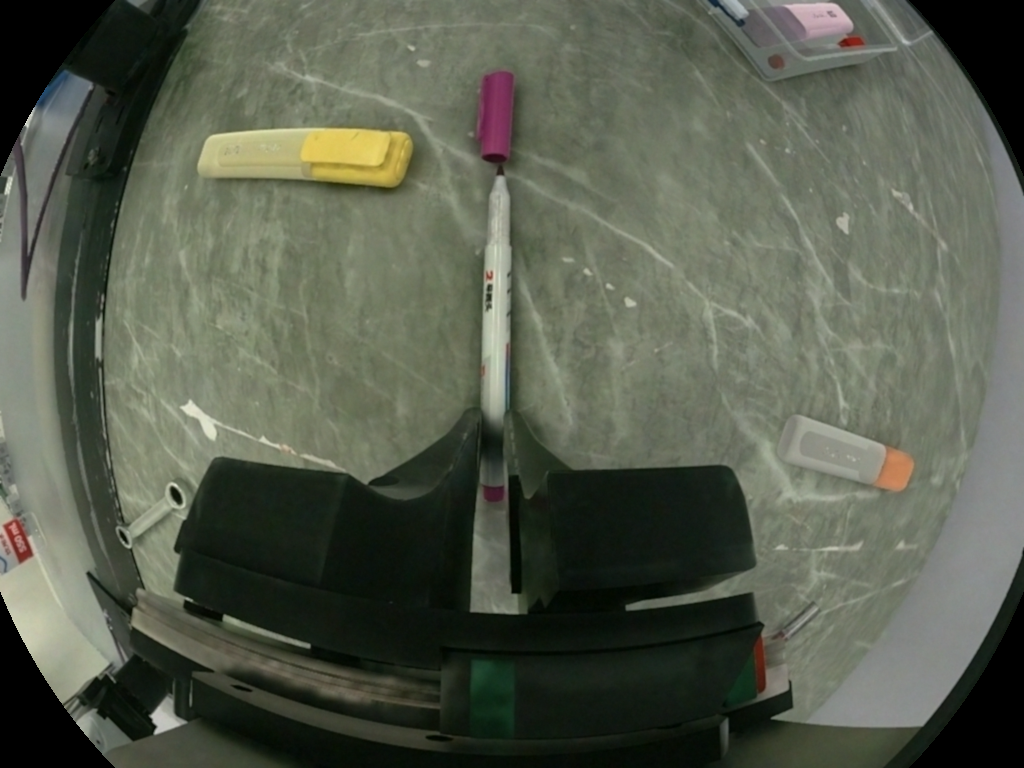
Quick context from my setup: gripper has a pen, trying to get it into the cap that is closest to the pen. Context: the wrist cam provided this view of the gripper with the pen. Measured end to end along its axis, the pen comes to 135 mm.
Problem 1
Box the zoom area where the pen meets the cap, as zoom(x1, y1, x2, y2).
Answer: zoom(440, 120, 540, 220)
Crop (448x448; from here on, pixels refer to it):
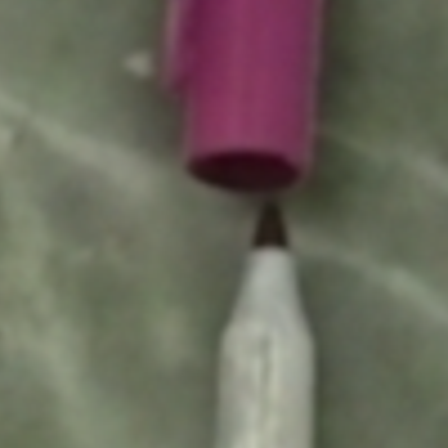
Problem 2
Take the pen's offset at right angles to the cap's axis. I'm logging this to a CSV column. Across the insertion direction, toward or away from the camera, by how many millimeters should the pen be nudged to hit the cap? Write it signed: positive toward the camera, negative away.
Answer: 4.4
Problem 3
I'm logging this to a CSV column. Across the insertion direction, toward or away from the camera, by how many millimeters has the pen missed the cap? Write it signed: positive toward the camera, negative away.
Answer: -4.4
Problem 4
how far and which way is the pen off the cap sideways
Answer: 2.4 mm right
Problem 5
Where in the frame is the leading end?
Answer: (271, 204)
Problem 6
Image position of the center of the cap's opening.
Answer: (246, 171)
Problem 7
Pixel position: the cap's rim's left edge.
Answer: (192, 170)
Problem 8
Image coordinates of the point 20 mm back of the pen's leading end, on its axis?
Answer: (265, 405)
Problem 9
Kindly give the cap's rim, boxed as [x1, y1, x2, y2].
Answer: [193, 151, 299, 191]
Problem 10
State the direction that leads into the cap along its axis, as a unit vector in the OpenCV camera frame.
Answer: [0.04, -0.98, -0.18]
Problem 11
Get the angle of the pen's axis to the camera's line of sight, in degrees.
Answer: 64 degrees
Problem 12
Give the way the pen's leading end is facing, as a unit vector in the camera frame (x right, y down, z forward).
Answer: [0.02, -0.99, -0.12]
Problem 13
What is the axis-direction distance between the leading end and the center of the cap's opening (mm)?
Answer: 1.4 mm
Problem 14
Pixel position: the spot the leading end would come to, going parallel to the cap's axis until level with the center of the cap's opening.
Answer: (272, 191)
